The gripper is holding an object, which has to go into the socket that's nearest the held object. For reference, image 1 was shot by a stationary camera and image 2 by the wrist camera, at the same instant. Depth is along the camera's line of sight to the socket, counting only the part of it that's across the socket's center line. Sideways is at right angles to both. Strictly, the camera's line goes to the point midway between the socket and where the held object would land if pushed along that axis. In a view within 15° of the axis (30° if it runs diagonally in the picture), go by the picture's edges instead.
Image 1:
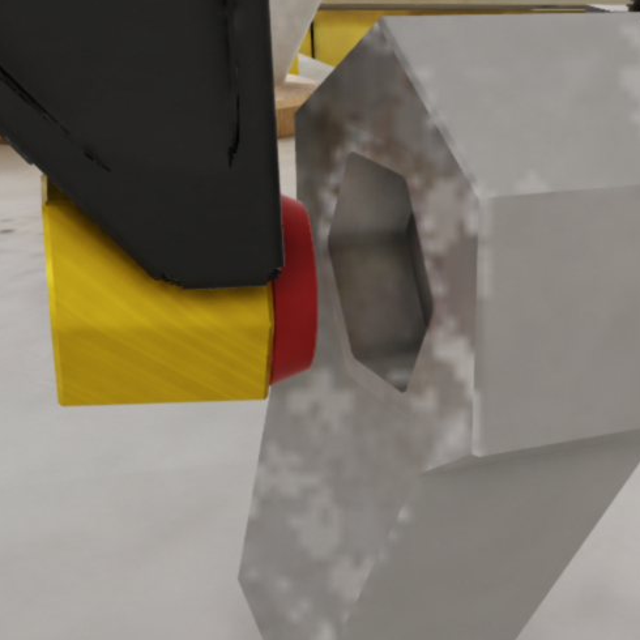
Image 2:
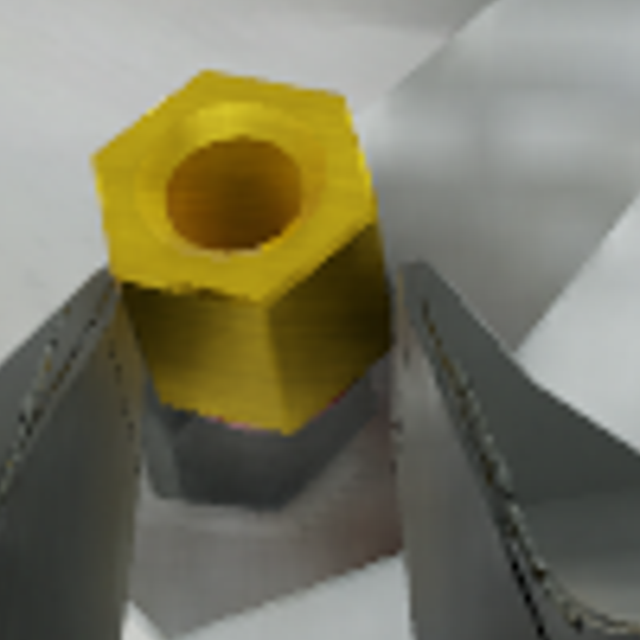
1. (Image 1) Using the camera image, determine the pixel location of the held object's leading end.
(305, 286)
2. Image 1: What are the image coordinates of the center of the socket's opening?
(377, 272)
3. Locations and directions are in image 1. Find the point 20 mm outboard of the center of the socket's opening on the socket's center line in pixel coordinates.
(202, 291)
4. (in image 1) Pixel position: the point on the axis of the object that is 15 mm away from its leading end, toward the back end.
(166, 288)
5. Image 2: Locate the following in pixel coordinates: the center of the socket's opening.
(251, 399)
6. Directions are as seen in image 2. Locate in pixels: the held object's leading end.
(269, 346)
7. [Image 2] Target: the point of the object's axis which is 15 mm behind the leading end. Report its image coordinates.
(249, 259)
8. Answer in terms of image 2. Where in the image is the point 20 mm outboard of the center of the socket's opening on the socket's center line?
(172, 280)
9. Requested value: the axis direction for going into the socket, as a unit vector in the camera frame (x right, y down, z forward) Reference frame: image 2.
[0.32, 0.59, 0.74]
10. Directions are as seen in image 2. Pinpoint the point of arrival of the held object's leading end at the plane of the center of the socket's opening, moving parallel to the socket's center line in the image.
(294, 385)
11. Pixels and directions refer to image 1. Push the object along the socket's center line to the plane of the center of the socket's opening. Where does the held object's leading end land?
(362, 280)
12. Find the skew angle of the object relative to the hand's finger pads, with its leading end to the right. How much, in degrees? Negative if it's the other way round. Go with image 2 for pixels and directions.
5
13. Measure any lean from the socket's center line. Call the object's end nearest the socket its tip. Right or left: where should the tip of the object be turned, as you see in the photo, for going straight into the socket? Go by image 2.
right
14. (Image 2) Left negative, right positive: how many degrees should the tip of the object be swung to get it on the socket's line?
9°
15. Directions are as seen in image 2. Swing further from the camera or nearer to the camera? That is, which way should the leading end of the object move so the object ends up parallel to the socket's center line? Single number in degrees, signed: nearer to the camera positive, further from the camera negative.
11
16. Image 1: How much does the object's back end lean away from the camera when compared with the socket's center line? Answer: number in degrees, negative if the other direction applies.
13
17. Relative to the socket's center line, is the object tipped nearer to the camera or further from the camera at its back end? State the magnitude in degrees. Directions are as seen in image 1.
13° further
